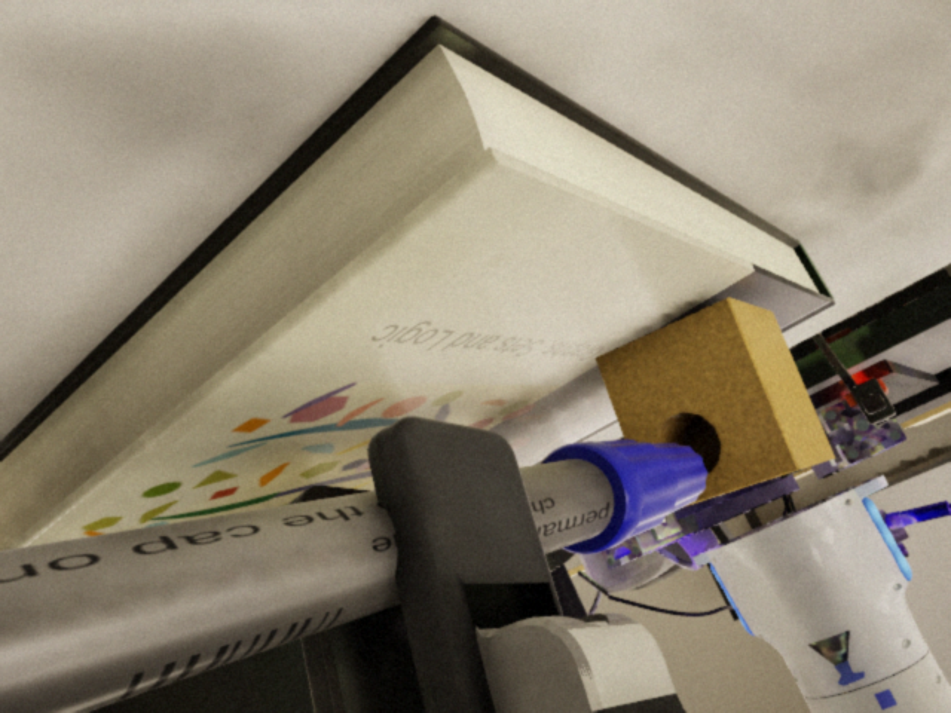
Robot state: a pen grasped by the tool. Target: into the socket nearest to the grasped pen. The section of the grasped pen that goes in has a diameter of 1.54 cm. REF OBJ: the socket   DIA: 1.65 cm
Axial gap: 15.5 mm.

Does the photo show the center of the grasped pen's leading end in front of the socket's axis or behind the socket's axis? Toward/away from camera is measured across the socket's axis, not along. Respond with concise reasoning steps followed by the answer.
Leading end at (680, 473), socket at (686, 446)
Gap along the axis ≈ 15.5 mm
Pushed straight in, it lands at (703, 468)
Its miss has a component of 11.4 px toward the viewer
Scale that way ≈ 3.97 px/mm
Offset = 11.4 / 3.97 = 2.9 mm
Final answer: In front

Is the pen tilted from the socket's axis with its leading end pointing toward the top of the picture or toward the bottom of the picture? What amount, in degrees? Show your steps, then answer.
Leading end at (680, 473)
50 mm back along its center line: (577, 499)
If it were straight, that would be at (577, 495)
The difference has a component of 3.0 px toward the bottom of the picture
At about 5.81 px/mm, that's 3.0 / 5.81 = 0.5 mm
Its back end leans asin(0.5 / 50) = 1° that way, so its leading end points toward the top of the picture
Final answer: 1° up

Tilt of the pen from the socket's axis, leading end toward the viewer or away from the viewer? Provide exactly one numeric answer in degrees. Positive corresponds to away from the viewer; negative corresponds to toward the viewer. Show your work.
Leading end at (680, 473)
50 mm back along its center line: (577, 499)
If it were straight, that would be at (577, 495)
The difference has a component of 1.0 px away from the viewer
At about 5.04 px/mm, that's 1.0 / 5.04 = 0.2 mm
Its back end leans asin(0.2 / 50) = 0° that way
Final answer: 0

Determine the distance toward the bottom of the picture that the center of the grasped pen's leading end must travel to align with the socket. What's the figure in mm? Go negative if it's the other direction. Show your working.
Leading end at (680, 473), socket at (686, 446)
Gap along the axis ≈ 15.5 mm
Pushed straight in, it lands at (703, 468)
Its miss has a component of 24.2 px toward the bottom of the picture
Scale that way ≈ 4.16 px/mm
Offset = 24.2 / 4.16 = 5.8 mm
Final answer: -5.8

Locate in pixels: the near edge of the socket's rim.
(720, 440)

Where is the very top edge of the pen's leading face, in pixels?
(673, 444)

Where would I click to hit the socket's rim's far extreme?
(654, 452)

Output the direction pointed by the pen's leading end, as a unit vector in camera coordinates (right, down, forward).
[0.57, 0.03, 0.82]

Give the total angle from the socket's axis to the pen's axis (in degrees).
1
